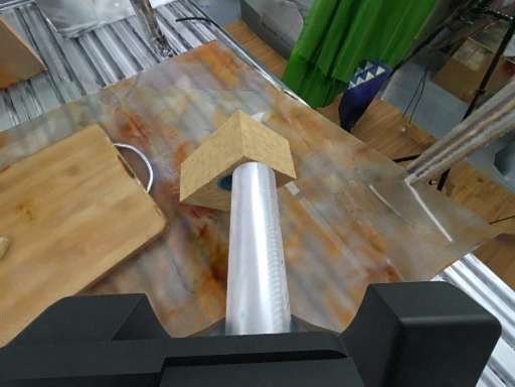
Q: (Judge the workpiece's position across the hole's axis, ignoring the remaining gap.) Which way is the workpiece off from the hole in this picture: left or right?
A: right
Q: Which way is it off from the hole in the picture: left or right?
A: Right
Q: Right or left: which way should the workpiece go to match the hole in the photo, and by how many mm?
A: Left, 15.7 mm
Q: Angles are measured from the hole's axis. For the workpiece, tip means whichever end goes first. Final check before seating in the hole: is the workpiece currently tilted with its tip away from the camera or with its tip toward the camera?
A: It is tilted with its tip 11.9° away from the camera.
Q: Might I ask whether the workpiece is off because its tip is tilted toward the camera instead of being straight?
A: No
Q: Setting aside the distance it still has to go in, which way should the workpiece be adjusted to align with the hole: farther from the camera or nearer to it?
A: Farther
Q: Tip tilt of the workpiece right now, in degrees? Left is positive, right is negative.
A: -4.6°
